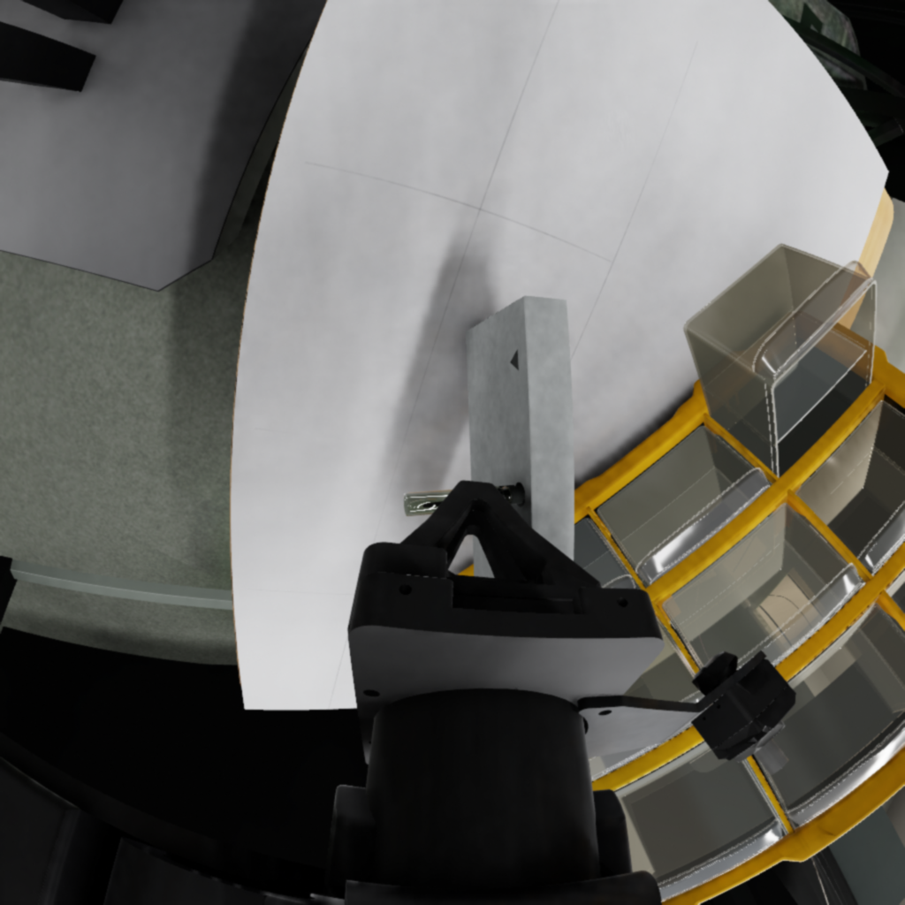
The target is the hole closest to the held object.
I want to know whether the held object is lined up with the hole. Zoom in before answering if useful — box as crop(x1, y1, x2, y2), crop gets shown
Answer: crop(480, 450, 580, 550)
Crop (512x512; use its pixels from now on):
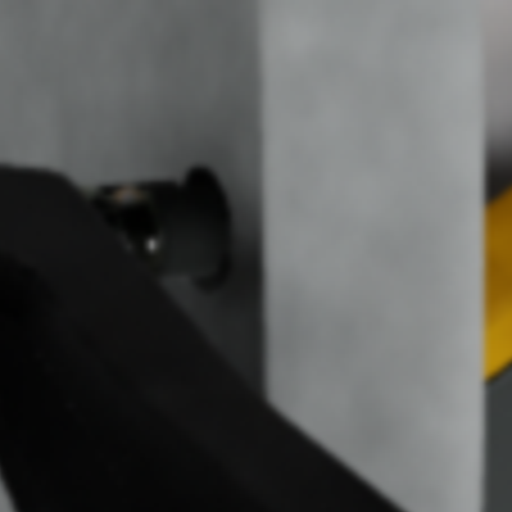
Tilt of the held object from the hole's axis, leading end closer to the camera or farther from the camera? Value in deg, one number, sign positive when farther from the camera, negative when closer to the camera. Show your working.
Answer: If it were straight, the held object would be seen about 64° from end-on
It's seen about 66° from end-on
Its rear end leans 66 - 64 = 2° farther from the camera, so its leading end points closer to the camera
Answer: -2
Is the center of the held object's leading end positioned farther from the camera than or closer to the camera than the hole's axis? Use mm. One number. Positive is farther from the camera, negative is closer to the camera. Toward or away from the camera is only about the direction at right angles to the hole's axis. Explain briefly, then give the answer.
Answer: Leading end at (210, 229), hole at (203, 229)
Gap along the axis ≈ 0.6 mm
Pushed straight in, it lands at (216, 228)
Its miss has a component of 12.3 px closer to the camera
Scale that way ≈ 5.06 px/mm
Offset = 12.3 / 5.06 = 2.4 mm
Answer: -2.4
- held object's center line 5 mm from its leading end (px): (155, 234)
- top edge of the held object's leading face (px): (205, 182)
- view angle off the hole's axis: 65°
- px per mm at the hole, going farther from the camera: 5.0
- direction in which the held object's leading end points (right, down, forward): [0.96, -0.06, 0.27]
